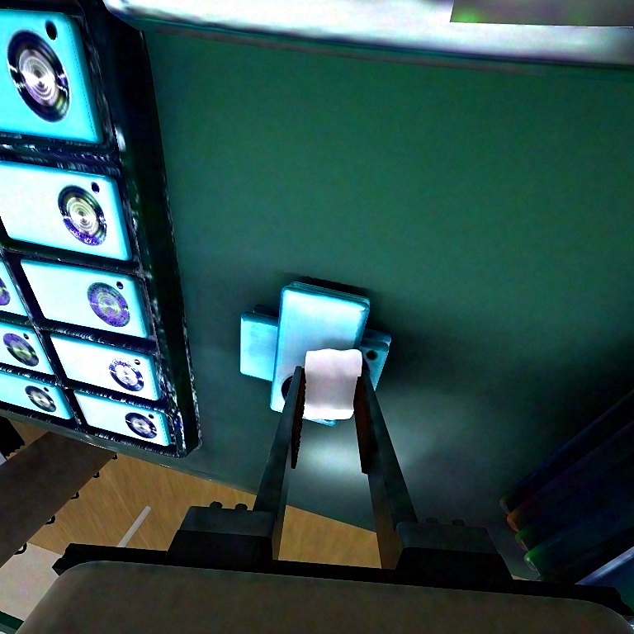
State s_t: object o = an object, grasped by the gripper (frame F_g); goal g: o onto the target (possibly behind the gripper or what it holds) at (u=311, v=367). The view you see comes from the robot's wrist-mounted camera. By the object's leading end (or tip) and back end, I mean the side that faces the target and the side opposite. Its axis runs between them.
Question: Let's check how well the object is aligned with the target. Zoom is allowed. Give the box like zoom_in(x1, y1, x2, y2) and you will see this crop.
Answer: zoom_in(170, 200, 430, 460)
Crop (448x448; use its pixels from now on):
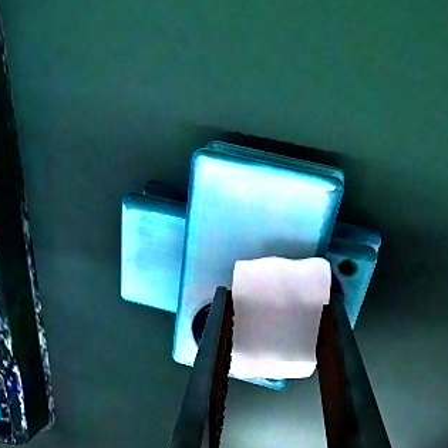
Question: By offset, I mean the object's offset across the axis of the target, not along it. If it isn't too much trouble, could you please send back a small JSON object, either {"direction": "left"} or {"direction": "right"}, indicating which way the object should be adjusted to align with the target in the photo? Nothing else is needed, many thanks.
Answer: {"direction": "left"}
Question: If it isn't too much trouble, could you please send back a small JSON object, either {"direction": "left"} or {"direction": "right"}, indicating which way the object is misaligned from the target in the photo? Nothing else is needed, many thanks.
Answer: {"direction": "right"}
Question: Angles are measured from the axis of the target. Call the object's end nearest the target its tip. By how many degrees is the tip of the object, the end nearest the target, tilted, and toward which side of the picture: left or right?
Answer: 9.2° to the left
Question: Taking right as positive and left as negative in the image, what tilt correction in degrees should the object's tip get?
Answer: 9.2°
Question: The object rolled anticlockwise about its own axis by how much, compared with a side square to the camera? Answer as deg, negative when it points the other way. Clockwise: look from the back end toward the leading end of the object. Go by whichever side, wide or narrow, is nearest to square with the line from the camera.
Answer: -5.4
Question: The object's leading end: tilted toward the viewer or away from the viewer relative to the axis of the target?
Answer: toward
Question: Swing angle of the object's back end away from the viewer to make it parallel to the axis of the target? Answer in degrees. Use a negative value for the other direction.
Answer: -2.8
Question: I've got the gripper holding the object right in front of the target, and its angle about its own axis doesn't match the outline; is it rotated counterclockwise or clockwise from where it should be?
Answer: It's rotated 5.6° counterclockwise from where it should be.
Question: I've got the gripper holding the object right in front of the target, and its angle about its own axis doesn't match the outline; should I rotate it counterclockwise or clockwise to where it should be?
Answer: Rotate it 5.6° clockwise.
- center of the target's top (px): (244, 288)
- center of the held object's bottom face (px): (278, 319)
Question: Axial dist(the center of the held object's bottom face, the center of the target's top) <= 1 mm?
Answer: no
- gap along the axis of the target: 11.0 mm
